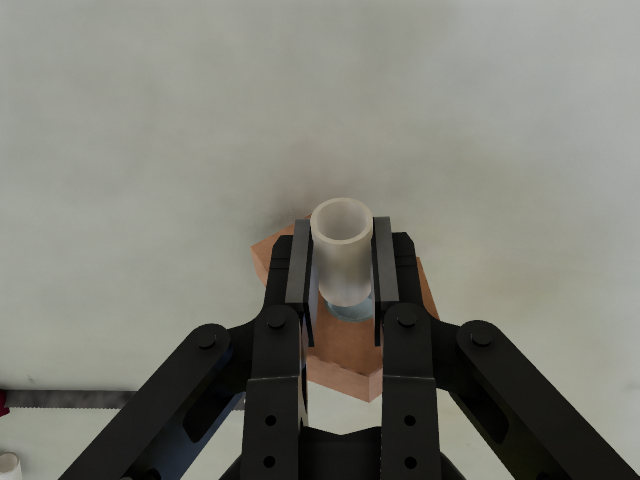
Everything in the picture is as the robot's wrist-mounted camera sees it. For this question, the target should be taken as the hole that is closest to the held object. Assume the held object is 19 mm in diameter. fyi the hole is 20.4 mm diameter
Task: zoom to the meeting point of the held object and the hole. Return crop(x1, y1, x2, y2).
crop(240, 160, 470, 390)
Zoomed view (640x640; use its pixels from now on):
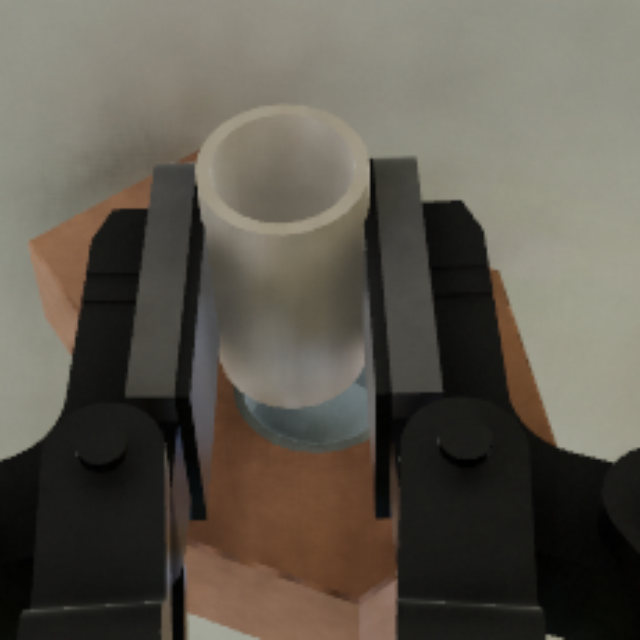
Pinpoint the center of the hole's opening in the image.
(317,383)
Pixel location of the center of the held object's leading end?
(293,344)
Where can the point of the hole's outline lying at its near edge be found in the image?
(320,444)
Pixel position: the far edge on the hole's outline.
(314,326)
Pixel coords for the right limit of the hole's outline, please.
(392,380)
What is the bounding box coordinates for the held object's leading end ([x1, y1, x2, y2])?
[218, 284, 368, 408]
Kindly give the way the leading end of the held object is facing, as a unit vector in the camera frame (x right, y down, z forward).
[0.07, 0.64, 0.77]
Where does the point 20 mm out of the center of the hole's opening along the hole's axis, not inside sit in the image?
(313,285)
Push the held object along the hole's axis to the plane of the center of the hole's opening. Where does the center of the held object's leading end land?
(297,415)
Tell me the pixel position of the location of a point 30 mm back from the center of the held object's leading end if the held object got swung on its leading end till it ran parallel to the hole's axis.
(284,173)
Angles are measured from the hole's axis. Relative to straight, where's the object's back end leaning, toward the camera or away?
It's leaning toward the camera.
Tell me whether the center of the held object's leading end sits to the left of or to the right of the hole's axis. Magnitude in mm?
Left, 3 mm
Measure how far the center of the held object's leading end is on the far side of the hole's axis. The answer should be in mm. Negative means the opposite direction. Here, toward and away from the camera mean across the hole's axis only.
-5
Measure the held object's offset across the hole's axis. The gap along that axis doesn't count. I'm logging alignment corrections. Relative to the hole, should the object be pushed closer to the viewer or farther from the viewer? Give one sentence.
It should be pushed farther from the viewer.
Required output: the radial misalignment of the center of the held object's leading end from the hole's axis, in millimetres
6 mm
